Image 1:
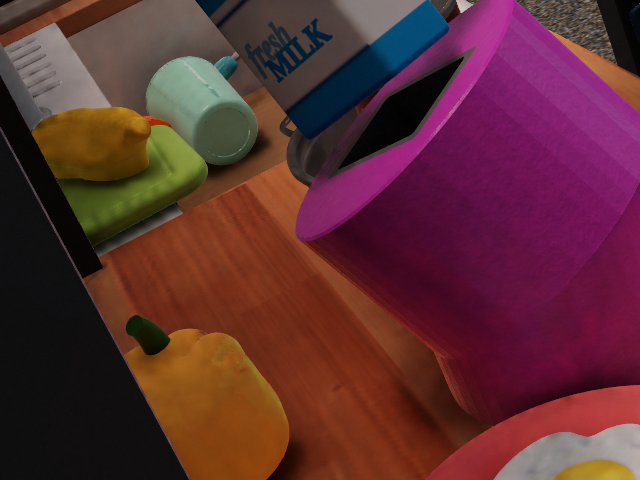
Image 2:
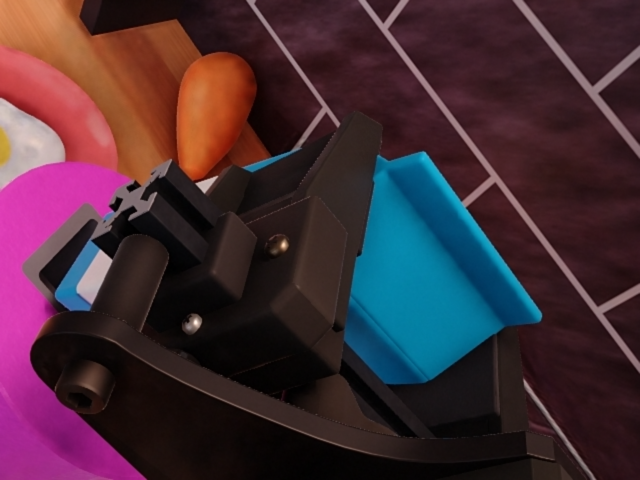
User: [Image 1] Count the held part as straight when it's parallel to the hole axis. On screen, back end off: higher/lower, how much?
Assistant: Higher, 10°
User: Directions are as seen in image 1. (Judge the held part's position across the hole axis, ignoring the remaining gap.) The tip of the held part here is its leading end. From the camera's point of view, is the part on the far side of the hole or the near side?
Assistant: The far side
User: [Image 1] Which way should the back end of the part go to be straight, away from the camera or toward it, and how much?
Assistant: Toward the camera, 10 degrees.
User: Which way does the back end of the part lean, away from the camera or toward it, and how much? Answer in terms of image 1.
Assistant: Away from the camera, 10 degrees.
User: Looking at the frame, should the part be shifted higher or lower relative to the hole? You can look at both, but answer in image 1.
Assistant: Lower
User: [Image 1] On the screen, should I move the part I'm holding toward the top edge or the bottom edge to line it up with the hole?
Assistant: bottom
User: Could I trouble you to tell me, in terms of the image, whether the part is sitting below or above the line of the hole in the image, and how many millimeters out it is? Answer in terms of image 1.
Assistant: Above, 2.0 mm
